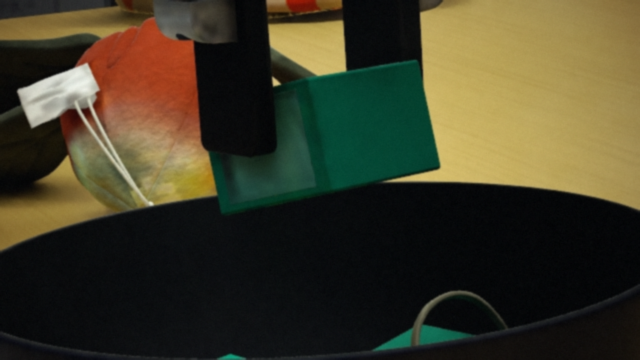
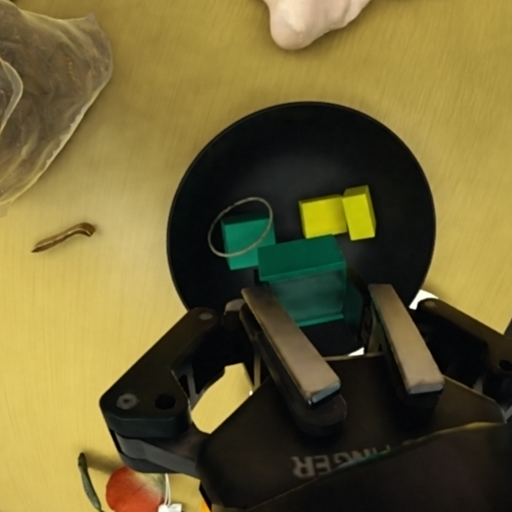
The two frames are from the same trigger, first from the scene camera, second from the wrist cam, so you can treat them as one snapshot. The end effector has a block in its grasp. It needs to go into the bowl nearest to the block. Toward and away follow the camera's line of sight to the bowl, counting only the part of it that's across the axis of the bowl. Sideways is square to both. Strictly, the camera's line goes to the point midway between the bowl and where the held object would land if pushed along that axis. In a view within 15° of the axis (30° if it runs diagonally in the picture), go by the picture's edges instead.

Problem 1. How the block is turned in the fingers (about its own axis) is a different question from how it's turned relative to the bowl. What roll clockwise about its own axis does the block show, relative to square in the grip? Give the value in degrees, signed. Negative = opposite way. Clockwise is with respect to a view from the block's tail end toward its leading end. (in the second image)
-11

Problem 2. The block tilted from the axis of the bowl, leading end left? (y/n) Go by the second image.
no

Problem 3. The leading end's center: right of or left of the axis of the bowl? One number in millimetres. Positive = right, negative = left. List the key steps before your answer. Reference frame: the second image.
Leading end at (299, 267), bowl at (312, 250)
Gap along the axis ≈ 13.4 mm
Pushed straight in, it lands at (295, 259)
Its miss has a component of 19.4 px left
Scale that way ≈ 1.71 px/mm
Offset = 19.4 / 1.71 = 11.3 mm
=> -11.3

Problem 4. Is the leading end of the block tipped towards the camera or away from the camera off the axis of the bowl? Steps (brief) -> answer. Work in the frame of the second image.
Leading end at (299, 267)
20 mm back along its center line: (304, 290)
If it were straight, that would be at (306, 282)
The difference has a component of 7.5 px away from the camera
At about 1.78 px/mm, that's 7.5 / 1.78 = 4.2 mm
Its tail end leans asin(4.2 / 20) = 12° that way, so its leading end points towards the camera
=> towards

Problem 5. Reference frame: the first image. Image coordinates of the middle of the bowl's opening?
(315, 258)

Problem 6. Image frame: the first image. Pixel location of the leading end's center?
(332, 192)

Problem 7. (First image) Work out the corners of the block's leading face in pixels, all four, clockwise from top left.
(220, 216), (332, 191), (442, 168), (331, 193)

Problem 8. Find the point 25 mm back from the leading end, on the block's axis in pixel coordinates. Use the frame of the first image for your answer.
(310, 89)

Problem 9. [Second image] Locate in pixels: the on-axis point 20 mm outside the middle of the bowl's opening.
(320, 262)

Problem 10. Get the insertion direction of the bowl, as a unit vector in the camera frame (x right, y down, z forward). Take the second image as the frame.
[-0.01, -0.29, 0.96]

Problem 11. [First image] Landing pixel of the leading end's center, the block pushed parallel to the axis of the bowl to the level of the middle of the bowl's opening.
(335, 247)

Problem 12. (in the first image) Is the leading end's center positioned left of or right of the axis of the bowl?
right

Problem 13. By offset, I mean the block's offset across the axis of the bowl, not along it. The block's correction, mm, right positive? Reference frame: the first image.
-5.0 mm

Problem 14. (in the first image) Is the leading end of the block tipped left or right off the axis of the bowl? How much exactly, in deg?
right, 8°

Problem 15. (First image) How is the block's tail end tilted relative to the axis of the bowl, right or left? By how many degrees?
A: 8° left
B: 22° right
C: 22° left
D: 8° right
A
